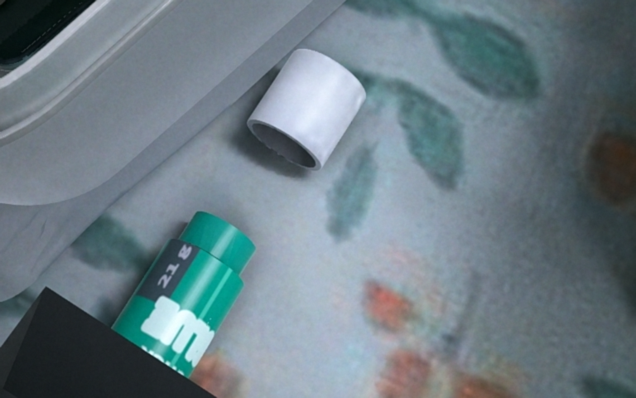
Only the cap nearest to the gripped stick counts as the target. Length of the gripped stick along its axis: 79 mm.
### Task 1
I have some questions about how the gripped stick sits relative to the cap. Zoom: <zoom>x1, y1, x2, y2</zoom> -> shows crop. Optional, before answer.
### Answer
<zoom>90, 58, 430, 398</zoom>
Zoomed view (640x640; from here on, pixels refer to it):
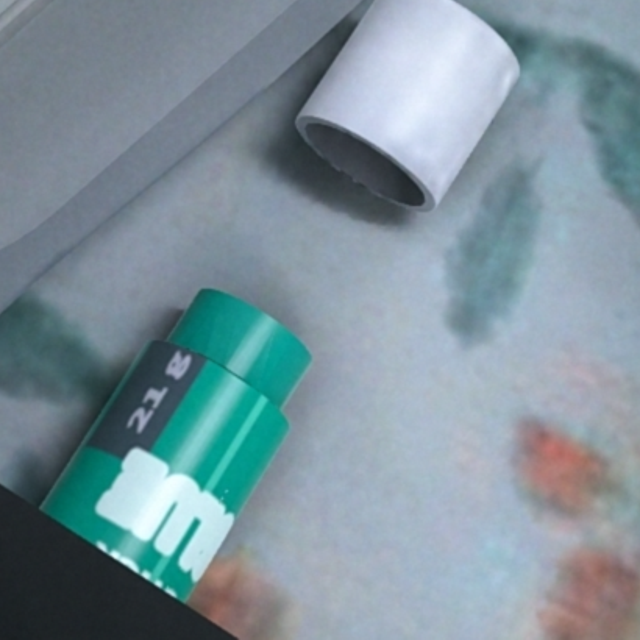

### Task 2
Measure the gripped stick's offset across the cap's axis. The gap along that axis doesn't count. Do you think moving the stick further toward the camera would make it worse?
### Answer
No

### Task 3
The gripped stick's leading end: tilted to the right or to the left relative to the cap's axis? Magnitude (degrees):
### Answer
left, 1°

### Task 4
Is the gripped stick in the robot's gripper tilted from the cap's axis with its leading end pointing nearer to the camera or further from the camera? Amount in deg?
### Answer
further, 6°

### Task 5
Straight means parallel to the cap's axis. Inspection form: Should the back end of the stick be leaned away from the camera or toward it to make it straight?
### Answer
The back end should be leaned 6° away from the camera.
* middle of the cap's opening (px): [364, 165]
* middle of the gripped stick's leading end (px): [255, 326]
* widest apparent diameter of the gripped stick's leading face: 135 px
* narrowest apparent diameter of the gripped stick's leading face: 34 px
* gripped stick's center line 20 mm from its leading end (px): [182, 443]
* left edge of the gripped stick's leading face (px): [197, 291]
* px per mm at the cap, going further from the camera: 1.7
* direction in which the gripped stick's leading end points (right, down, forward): [0.49, -0.81, 0.32]
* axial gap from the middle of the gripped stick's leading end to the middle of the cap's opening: 28.3 mm
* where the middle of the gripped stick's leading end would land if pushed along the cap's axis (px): [359, 167]
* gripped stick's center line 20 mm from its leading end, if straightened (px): [179, 443]
